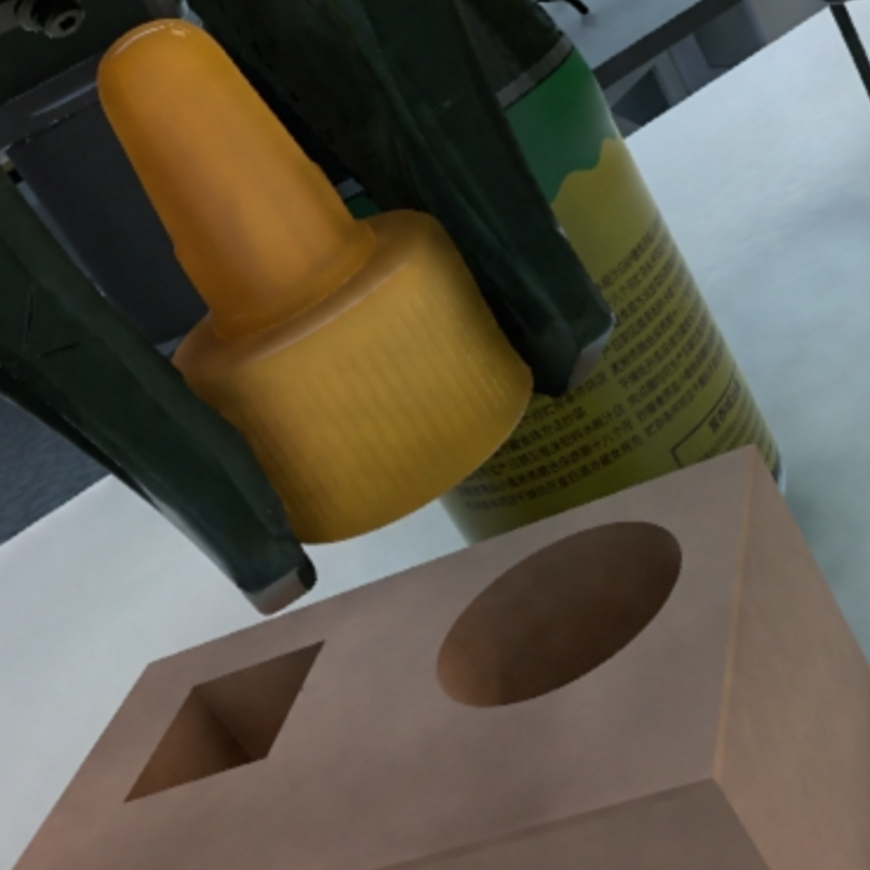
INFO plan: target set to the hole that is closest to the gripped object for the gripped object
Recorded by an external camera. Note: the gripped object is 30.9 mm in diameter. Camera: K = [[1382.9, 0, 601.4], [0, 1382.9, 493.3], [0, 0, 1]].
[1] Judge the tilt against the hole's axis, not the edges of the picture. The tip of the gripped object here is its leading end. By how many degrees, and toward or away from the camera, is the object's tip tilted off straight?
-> 4 degrees, away from the camera.

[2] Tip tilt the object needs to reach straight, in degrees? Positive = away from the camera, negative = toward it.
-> -4°

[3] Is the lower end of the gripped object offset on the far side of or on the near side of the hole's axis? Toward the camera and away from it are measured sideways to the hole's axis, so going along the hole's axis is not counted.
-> near side
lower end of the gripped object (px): (401, 447)
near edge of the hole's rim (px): (596, 667)
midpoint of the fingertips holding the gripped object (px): (435, 465)
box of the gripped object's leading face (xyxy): [271, 357, 535, 547]
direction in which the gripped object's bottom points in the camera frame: [0.44, 0.76, 0.48]
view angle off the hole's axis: 62°
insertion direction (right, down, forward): [0.46, 0.78, 0.42]
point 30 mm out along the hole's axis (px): (423, 397)
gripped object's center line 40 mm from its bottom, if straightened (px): (172, 93)
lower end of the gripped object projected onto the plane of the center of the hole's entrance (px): (535, 653)
